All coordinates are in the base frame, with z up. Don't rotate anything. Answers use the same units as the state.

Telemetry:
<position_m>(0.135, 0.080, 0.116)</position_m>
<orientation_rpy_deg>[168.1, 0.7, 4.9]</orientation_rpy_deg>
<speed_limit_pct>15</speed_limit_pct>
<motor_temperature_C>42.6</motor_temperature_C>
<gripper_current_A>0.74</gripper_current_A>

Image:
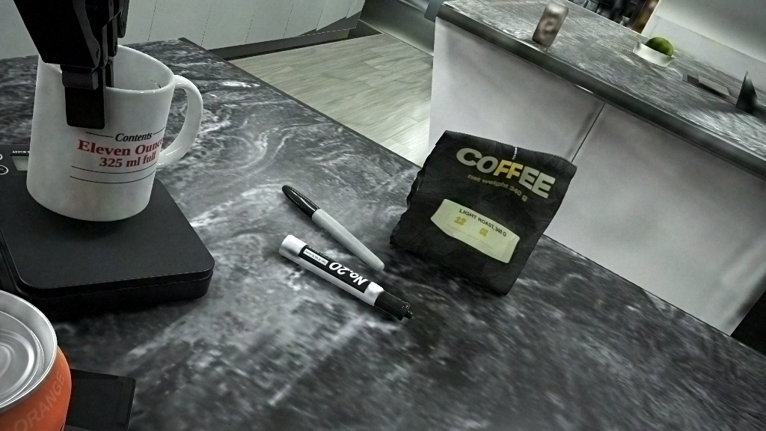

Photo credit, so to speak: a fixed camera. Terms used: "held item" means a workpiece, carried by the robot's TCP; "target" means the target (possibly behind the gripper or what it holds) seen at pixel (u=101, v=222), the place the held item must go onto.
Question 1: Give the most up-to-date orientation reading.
[168.1, 0.7, 4.9]
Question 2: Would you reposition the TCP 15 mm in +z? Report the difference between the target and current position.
(0.000, 0.000, 0.015)
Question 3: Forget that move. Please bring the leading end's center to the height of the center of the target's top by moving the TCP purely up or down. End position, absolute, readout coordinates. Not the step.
(0.135, 0.080, 0.101)
